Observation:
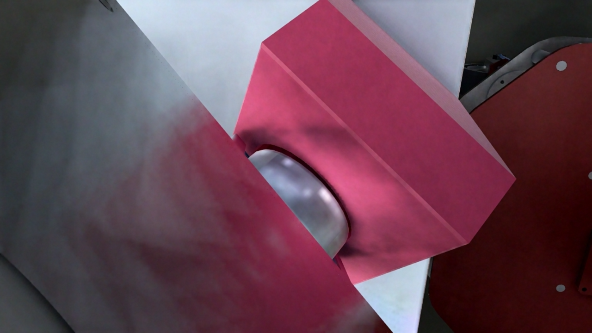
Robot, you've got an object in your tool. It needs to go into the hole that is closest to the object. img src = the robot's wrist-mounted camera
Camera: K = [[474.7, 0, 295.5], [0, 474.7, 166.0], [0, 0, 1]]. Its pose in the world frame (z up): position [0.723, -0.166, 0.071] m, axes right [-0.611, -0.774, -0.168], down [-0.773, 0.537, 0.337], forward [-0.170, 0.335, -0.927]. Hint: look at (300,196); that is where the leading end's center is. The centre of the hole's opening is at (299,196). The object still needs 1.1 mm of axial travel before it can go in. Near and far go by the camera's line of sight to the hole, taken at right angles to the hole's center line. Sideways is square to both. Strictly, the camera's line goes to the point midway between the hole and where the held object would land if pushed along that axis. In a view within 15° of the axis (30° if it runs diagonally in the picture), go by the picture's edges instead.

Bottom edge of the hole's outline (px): (345,243)
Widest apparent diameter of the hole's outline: 131 px
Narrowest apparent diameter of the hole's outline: 52 px
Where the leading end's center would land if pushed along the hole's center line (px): (302,194)

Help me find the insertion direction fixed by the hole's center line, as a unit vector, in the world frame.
[0.00, -0.70, -0.72]

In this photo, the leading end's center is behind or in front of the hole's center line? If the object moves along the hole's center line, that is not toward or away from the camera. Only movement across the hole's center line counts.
In front

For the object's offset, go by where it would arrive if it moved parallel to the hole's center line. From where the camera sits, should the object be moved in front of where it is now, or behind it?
behind

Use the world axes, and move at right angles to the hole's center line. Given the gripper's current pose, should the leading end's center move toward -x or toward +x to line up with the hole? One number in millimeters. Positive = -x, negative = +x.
0.4

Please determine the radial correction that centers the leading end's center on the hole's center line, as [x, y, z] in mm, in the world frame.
[-0.4, 2.1, -2.1]
